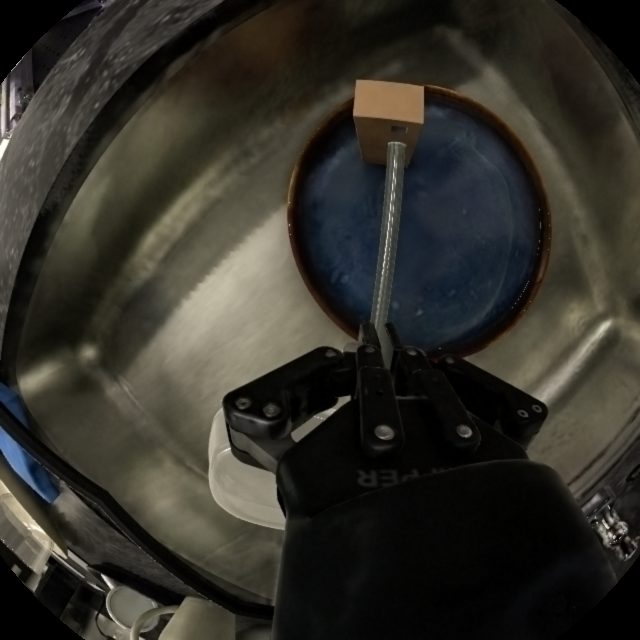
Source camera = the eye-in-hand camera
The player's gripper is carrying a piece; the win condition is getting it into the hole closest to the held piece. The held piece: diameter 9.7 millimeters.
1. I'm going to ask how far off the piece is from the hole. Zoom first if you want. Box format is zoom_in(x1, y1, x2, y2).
zoom_in(340, 110, 440, 210)
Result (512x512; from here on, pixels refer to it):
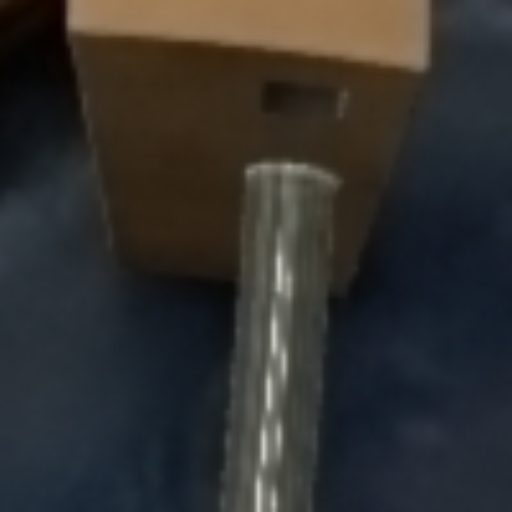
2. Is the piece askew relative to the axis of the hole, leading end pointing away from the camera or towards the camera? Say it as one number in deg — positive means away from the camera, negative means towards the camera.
-4
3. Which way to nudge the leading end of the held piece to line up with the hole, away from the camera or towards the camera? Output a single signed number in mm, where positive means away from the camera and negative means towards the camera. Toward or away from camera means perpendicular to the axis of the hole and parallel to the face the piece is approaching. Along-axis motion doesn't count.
6.6
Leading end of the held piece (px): (290, 176)
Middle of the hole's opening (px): (290, 176)
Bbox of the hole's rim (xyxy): [240, 156, 340, 194]
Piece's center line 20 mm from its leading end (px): (279, 343)
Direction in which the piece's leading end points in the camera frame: [0.07, -0.94, -0.34]
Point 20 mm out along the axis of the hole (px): (278, 332)
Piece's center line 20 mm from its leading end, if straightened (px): (277, 340)
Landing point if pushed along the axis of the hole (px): (291, 154)
